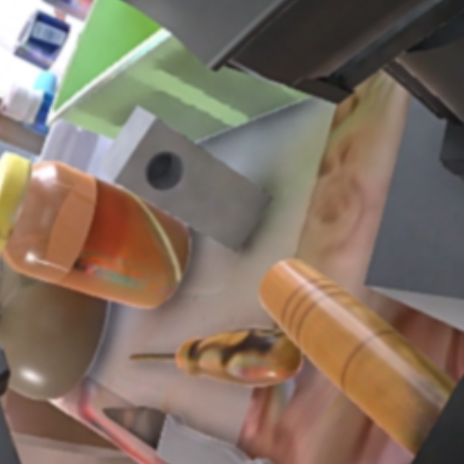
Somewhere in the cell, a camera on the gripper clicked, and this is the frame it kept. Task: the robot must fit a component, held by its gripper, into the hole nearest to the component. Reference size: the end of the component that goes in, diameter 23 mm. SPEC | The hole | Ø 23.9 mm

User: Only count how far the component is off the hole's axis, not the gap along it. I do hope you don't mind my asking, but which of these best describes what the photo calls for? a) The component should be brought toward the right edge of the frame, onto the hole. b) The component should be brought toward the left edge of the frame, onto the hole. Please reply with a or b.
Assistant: a

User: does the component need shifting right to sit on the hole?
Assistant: yes

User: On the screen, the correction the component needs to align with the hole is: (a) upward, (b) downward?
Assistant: (b) downward
